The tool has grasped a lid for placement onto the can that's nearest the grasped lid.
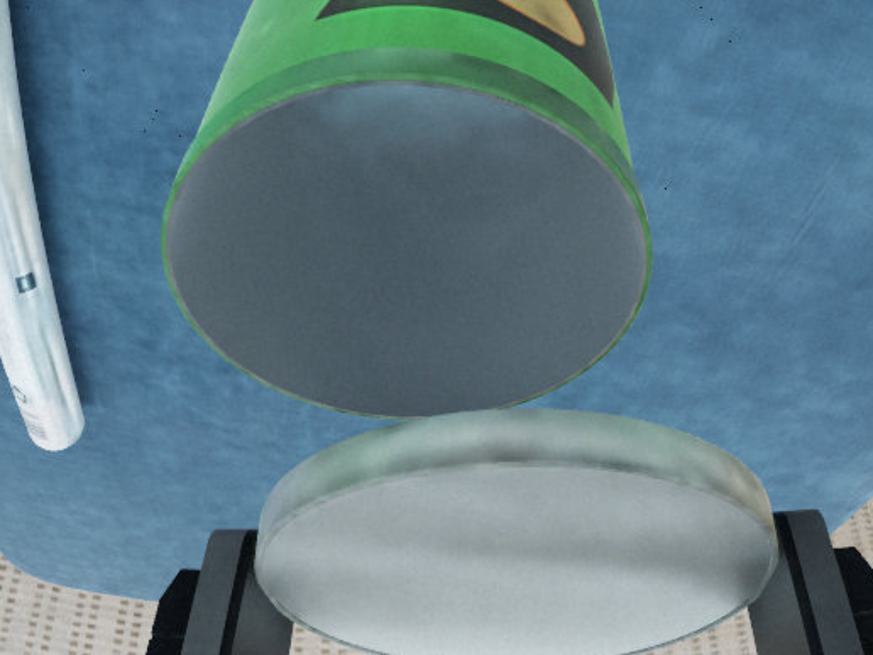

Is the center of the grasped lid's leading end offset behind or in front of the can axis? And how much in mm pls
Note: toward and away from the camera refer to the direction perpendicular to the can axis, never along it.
Behind, 21.2 mm

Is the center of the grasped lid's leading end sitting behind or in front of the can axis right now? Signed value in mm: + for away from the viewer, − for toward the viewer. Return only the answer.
21.2

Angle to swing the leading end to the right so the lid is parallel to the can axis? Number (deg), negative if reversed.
-1

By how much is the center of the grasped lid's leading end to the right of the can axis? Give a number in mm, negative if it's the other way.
15.5

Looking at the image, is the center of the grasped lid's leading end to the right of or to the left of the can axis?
Right
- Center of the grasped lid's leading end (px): (516, 550)
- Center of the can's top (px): (403, 284)
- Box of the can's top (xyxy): [159, 75, 653, 421]
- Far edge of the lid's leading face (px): (505, 634)
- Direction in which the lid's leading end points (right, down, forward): [-0.04, -0.80, 0.60]
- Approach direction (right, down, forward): [-0.05, -0.80, 0.60]
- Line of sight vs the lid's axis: 65°
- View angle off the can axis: 47°
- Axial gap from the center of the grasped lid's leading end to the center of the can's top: 29.4 mm
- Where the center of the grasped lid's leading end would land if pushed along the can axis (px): (509, 378)
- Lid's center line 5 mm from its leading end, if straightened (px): (517, 584)
